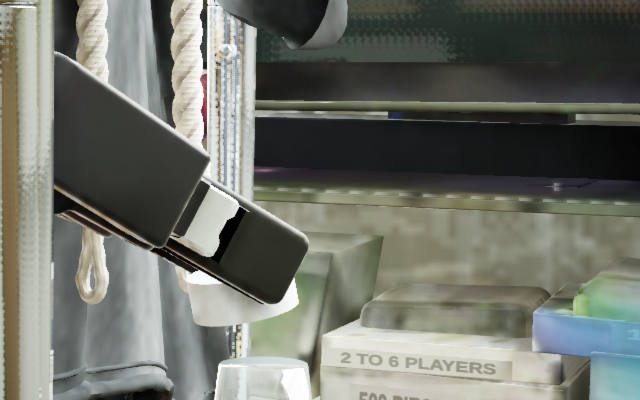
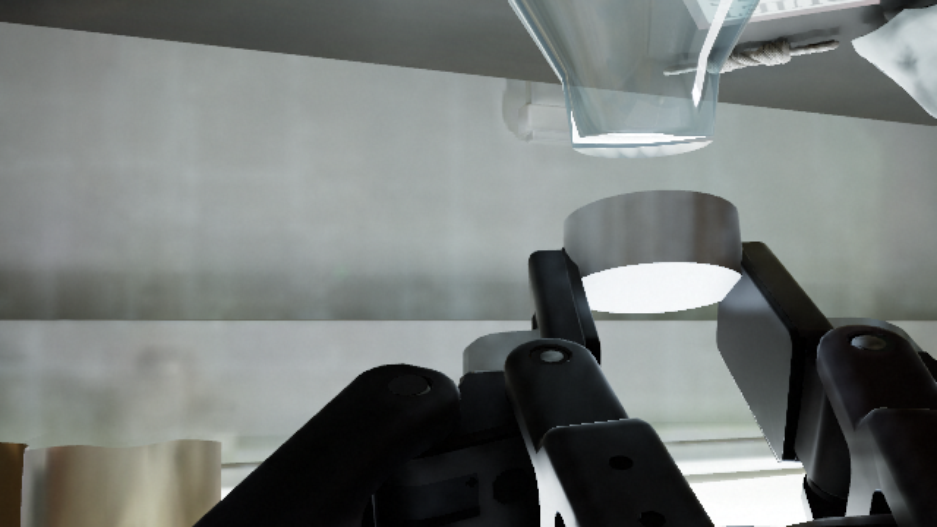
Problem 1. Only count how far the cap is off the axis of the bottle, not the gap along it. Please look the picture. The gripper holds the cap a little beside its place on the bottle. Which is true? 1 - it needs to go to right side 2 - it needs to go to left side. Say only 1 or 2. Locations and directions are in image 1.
1
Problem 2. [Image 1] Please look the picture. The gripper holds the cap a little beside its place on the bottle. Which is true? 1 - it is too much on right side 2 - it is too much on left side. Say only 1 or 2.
2
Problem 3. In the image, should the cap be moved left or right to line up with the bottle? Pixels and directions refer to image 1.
Right
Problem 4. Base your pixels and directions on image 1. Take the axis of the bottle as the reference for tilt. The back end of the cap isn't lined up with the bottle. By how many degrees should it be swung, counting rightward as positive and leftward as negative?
+10.7°
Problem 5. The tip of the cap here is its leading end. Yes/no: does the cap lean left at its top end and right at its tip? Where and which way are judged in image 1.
yes
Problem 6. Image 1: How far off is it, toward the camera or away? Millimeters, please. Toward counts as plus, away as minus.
+2.1 mm
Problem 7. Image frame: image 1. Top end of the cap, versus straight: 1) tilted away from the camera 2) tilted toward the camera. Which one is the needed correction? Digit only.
1
